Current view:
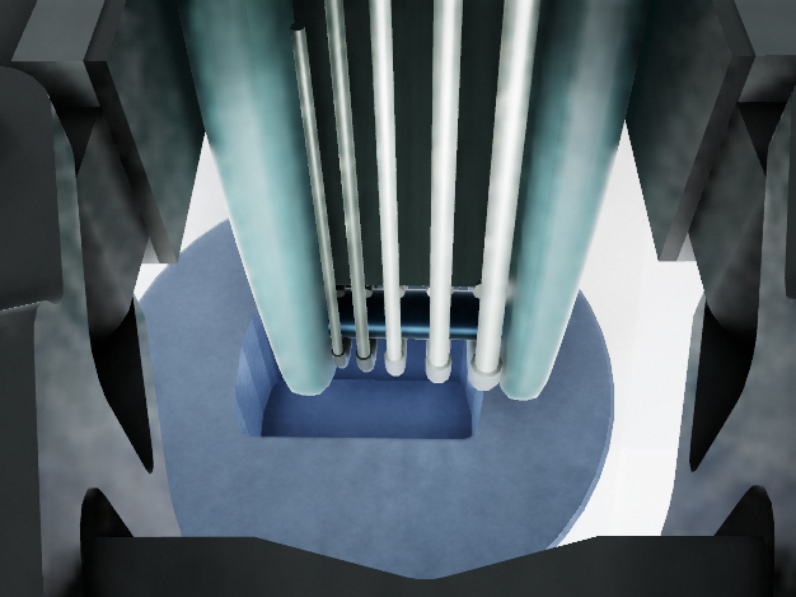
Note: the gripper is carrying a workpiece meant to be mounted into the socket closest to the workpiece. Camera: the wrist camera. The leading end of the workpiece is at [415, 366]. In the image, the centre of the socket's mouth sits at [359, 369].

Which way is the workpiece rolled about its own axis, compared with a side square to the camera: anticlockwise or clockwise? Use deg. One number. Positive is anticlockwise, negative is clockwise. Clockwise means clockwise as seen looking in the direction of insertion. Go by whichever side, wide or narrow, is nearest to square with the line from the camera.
-2
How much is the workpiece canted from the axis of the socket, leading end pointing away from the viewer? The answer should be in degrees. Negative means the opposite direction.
-9
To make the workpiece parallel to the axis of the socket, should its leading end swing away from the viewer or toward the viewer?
Away
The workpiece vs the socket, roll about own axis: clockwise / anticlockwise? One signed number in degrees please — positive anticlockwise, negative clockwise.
-1
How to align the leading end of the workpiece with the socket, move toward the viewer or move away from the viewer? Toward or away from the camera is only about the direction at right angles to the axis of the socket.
Away
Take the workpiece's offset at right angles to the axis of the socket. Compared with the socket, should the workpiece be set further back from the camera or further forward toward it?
Further back
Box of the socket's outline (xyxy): [228, 306, 485, 439]
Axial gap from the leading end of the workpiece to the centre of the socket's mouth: 19.1 mm
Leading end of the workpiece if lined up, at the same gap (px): [353, 308]
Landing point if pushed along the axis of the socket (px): [415, 423]
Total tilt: 9°
